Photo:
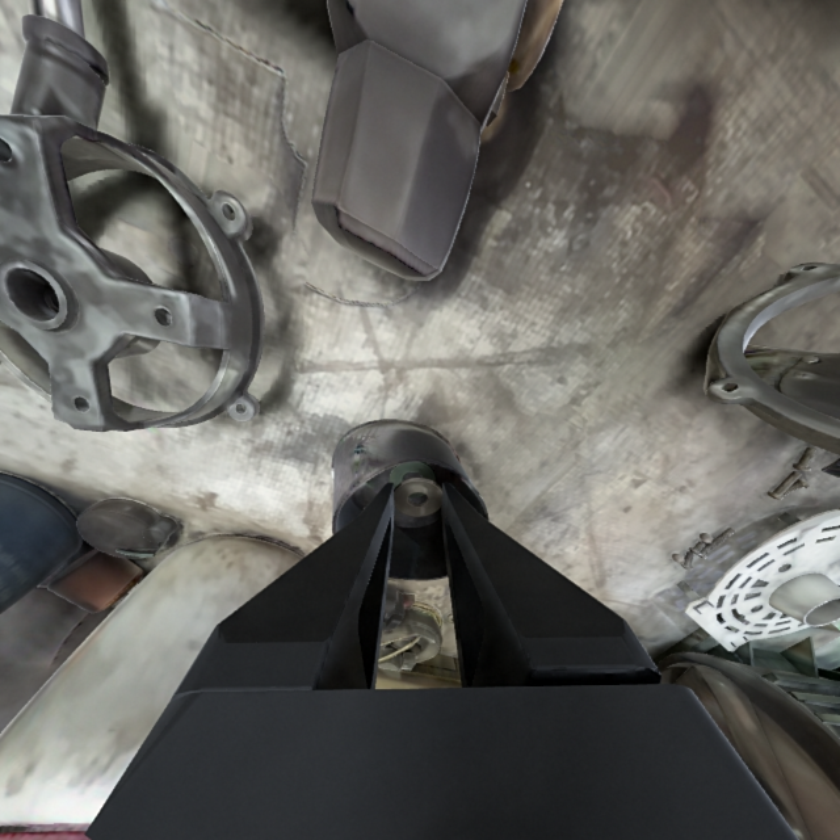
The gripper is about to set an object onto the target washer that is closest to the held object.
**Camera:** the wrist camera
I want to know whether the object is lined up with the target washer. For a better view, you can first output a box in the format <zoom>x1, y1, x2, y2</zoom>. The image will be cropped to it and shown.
<zoom>360, 400, 500, 540</zoom>
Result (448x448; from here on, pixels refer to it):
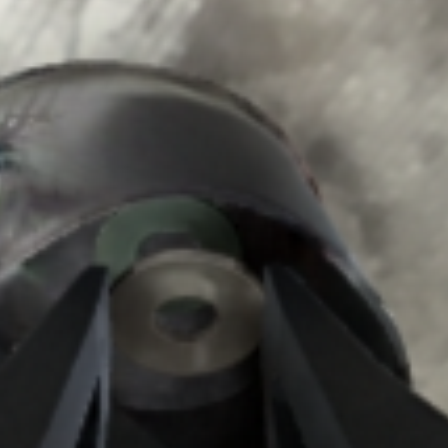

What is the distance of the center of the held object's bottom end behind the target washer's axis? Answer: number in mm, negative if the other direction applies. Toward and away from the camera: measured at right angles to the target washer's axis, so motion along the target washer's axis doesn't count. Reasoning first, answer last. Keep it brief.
Leading end at (186, 309), target washer at (170, 257)
Gap along the axis ≈ 23.5 mm
Pushed straight on, it lands at (182, 211)
Its miss has a component of 45.2 px toward the viewer
Scale that way ≈ 4.72 px/mm
Offset = 45.2 / 4.72 = 9.6 mm
Final answer: -9.6

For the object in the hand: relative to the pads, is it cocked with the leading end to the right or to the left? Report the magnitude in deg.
Can't tell exactly from this view: somewhere between 16 deg left and 54 deg right. A closer look or another angle would help.
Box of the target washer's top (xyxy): [95, 194, 244, 315]
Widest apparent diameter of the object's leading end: 163 px
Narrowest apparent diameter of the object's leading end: 116 px
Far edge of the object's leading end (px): (187, 364)
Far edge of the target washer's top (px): (171, 315)
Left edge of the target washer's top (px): (94, 259)
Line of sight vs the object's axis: 48 deg
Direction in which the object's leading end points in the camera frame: [-0.02, -0.51, 0.86]
